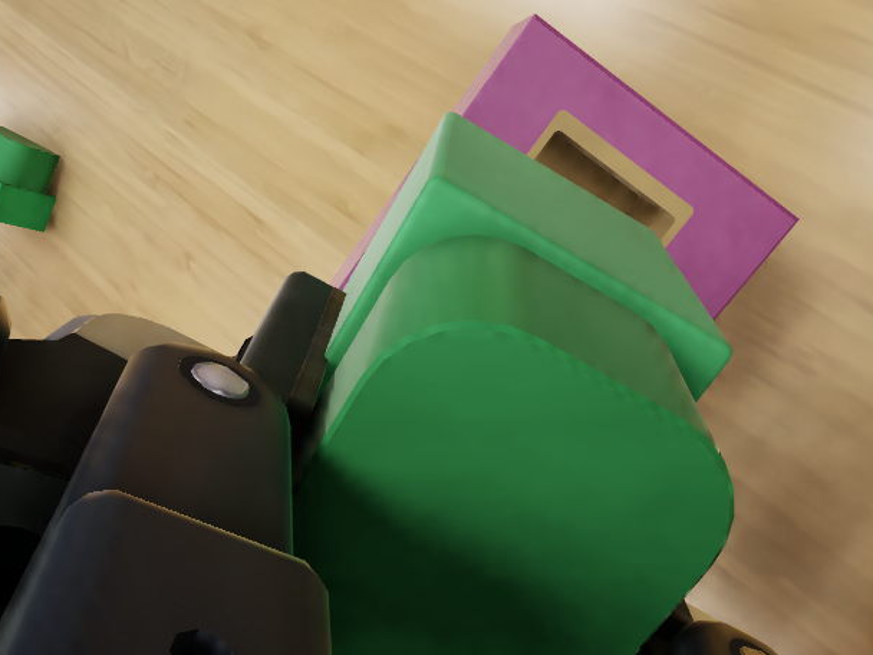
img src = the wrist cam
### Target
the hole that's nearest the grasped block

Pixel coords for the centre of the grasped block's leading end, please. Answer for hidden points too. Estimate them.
[429, 367]

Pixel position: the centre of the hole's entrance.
[524, 294]

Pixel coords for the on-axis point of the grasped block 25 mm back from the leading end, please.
[417, 461]

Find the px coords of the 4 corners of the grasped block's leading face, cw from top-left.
[448, 108], [658, 233], [415, 577], [231, 483]

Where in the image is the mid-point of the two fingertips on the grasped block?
[413, 430]

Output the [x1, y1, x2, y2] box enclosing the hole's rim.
[379, 128, 677, 445]

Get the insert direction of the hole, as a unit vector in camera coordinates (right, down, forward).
[0.01, -0.26, 0.96]

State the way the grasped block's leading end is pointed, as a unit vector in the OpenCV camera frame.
[0.06, -0.36, 0.93]

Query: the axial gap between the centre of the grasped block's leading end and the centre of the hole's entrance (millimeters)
70.2

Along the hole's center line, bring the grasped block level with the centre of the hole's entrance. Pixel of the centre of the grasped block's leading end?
[430, 260]

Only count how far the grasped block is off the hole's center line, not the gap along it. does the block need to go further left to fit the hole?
no

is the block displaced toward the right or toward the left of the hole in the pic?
toward the left

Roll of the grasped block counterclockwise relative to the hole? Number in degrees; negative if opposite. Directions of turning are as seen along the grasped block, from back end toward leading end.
6

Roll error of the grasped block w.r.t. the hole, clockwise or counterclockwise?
Counterclockwise

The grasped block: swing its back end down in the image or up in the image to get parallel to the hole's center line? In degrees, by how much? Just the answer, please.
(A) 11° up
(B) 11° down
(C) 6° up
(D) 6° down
C

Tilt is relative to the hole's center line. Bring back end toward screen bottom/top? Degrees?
Toward screen top, 6°

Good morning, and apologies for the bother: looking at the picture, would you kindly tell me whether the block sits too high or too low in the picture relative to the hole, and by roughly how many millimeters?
Too high, by 7.5 mm

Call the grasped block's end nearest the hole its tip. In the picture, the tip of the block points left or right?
right

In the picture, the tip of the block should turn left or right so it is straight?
left

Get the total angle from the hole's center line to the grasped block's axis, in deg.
6
